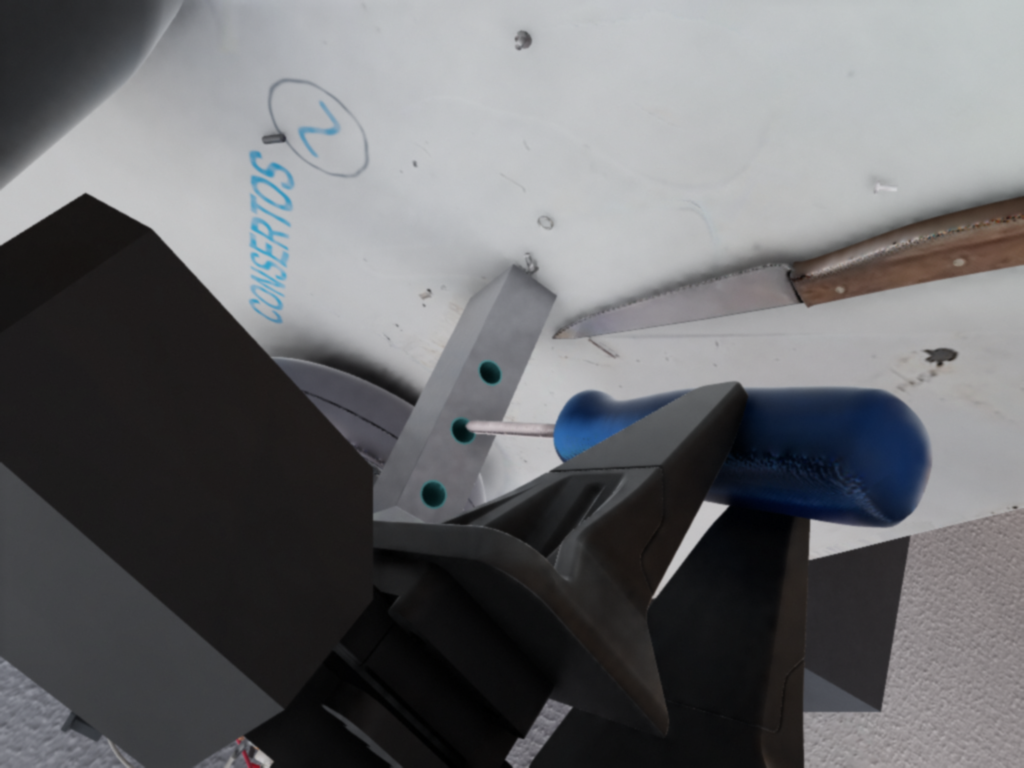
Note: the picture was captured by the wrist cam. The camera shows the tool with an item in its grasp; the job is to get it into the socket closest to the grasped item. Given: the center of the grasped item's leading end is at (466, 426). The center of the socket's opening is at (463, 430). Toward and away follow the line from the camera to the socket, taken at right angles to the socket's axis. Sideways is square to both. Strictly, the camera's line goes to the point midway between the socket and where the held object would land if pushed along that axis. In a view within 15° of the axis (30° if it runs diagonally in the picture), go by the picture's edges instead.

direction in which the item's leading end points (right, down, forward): [-0.50, 0.02, 0.86]
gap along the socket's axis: 0.7 cm
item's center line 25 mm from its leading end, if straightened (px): (501, 409)
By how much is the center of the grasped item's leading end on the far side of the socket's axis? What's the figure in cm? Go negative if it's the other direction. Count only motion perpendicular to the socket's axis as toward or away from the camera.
-0.2
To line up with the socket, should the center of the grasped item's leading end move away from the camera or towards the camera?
away
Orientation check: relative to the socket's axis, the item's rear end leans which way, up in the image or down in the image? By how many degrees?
13° down
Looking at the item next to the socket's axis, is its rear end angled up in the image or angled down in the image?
down
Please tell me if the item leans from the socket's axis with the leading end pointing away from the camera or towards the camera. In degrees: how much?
6° away
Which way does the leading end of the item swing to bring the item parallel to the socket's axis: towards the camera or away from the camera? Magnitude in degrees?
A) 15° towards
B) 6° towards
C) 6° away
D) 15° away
B
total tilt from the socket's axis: 14°
